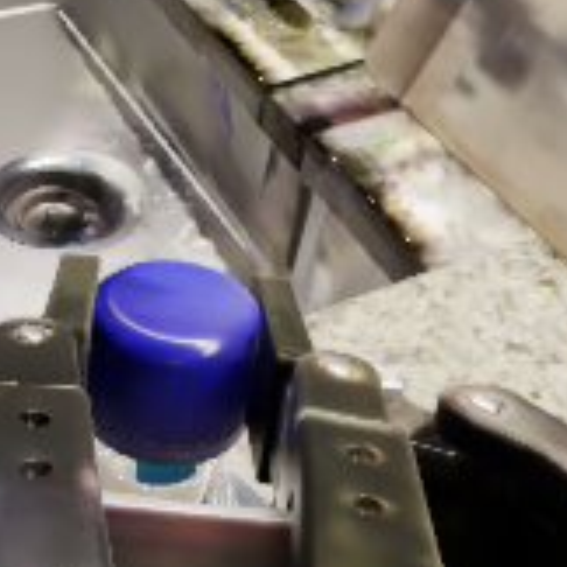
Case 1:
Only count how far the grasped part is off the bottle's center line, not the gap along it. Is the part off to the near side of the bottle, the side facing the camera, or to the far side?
far
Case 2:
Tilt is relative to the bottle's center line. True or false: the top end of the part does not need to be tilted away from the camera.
True
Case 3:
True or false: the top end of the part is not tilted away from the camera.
False
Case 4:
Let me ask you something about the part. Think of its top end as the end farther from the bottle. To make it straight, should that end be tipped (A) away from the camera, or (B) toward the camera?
B
